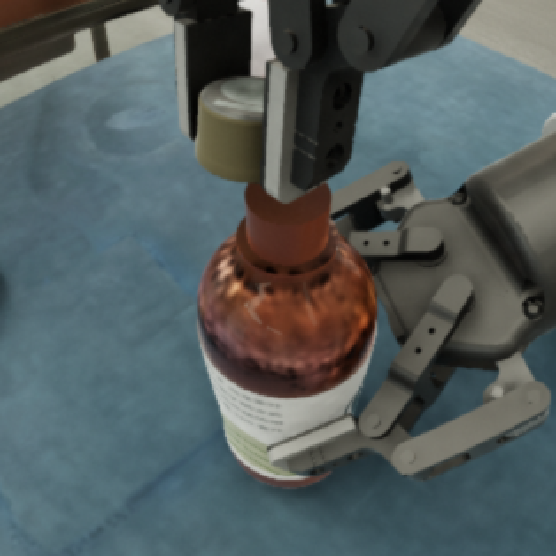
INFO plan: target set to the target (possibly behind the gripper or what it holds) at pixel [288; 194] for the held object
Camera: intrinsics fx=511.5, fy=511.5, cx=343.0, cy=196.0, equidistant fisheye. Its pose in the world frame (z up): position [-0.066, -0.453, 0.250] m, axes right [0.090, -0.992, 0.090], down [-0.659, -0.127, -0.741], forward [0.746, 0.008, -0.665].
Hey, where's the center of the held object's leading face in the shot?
(249, 153)
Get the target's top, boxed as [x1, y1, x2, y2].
[244, 167, 331, 225]
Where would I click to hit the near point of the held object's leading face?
(248, 183)
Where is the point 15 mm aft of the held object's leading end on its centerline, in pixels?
(253, 105)
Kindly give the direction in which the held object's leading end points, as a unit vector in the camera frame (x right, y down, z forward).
[-0.16, 0.81, 0.56]
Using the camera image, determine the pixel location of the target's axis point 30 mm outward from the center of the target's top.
(290, 105)
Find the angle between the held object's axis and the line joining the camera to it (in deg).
59 degrees
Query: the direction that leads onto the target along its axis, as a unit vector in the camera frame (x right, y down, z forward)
[-0.09, 0.74, 0.67]
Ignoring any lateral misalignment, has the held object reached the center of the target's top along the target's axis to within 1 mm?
No
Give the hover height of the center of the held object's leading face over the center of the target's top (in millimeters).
10.2 mm
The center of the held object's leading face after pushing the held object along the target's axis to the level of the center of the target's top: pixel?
(250, 181)
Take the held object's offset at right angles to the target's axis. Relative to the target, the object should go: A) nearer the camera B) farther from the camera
A
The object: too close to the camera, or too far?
Too far
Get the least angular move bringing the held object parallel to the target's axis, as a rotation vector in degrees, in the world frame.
[-3, -8, 0]
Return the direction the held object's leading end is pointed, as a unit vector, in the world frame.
[-0.13, 0.06, -0.99]
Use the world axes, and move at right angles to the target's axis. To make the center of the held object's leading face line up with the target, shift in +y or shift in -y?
-y
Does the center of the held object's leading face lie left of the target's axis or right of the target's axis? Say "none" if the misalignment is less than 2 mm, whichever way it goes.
Left
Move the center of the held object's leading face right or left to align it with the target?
Right
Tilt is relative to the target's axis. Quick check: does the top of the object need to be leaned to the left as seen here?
Yes.
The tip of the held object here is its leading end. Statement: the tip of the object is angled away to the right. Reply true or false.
false
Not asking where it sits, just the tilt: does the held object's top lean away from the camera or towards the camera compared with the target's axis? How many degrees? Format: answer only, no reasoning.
Away, 7 degrees
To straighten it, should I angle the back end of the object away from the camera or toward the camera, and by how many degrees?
Toward the camera, 7 degrees
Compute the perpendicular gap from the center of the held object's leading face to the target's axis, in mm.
12.4 mm
